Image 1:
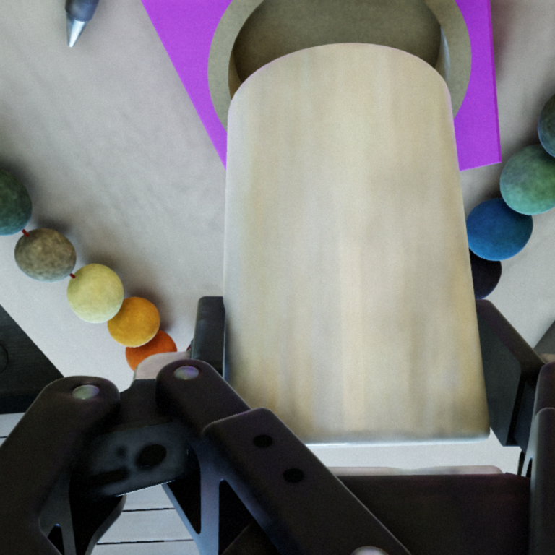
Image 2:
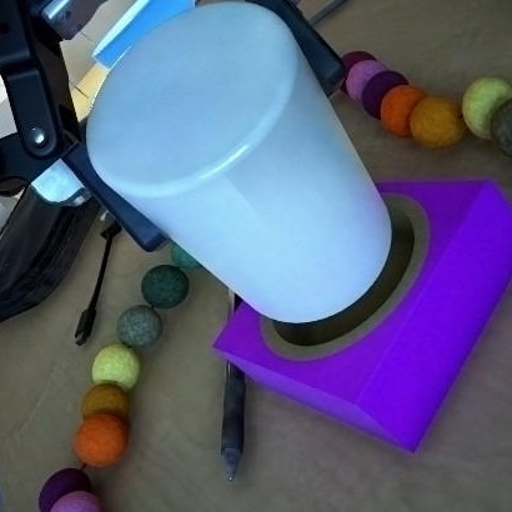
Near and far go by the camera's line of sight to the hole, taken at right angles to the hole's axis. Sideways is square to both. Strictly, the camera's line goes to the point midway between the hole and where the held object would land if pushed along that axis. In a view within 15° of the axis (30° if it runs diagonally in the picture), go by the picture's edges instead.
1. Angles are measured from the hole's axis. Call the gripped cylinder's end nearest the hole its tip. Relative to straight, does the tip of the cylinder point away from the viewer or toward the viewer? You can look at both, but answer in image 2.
away
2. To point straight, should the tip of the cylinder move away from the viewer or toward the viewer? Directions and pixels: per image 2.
toward
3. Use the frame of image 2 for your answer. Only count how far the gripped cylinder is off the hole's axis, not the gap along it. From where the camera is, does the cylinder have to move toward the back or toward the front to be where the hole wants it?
front
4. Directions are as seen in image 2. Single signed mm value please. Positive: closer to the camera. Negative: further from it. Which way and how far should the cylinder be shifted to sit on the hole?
0.8
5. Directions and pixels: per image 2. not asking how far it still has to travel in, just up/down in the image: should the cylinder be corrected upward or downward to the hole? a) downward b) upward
b
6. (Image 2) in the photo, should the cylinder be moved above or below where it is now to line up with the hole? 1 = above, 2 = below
1
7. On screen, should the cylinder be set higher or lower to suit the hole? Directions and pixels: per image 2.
higher
